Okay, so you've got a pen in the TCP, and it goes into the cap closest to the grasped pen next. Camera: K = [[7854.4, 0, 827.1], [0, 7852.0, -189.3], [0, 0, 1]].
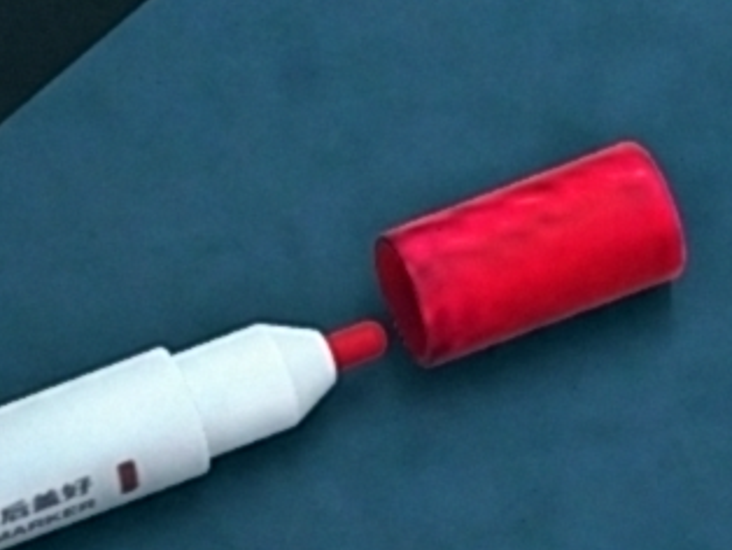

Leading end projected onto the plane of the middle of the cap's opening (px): (410, 324)

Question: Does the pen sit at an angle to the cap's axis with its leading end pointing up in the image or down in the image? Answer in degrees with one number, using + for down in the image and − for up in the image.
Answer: -0.1
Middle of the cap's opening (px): (402, 302)
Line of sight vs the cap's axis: 76.4°
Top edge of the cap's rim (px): (380, 244)
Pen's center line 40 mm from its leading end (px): (48, 460)
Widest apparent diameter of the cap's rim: 123 px
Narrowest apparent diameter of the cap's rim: 29 px

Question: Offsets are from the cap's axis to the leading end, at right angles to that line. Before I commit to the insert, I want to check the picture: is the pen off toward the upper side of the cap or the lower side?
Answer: It's off toward the lower side in the picture.

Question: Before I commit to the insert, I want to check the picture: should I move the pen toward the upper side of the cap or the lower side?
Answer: Move it toward the upper side in the picture.
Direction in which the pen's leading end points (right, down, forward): [0.89, -0.32, 0.32]
